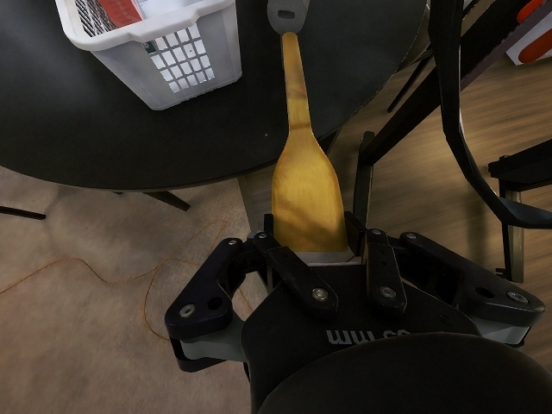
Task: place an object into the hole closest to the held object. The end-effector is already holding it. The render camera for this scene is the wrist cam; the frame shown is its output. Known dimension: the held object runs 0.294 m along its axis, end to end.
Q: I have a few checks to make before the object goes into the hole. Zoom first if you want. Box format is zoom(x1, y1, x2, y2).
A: zoom(240, 0, 340, 100)
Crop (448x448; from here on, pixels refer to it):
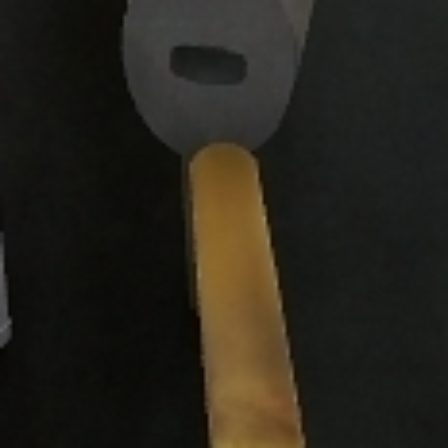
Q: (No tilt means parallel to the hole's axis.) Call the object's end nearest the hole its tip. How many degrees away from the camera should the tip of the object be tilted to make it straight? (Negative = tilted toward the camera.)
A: -12°
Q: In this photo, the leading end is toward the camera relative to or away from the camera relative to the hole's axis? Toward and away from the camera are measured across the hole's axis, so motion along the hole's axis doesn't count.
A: Away
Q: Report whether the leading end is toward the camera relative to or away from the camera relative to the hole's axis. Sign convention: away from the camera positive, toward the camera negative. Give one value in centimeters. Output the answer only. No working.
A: 1.15
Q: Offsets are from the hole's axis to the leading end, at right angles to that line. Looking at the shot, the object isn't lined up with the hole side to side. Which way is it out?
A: Right
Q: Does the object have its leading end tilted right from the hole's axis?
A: No
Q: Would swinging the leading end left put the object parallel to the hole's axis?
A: No
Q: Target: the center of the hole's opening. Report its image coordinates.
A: (208,65)
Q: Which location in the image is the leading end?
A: (221,155)
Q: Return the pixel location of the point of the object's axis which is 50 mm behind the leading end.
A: (231,258)
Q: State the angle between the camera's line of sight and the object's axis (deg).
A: 26°
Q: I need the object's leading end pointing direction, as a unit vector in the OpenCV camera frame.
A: [-0.03, -0.93, 0.37]
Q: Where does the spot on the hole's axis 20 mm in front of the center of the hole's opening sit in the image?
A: (195,116)
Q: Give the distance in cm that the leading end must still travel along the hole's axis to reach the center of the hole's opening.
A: 1.34 cm
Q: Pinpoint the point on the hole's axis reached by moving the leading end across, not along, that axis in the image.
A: (199,99)
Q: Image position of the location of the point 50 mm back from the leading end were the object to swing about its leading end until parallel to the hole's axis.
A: (189,283)
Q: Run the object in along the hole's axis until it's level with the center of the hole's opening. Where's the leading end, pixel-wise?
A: (229,122)
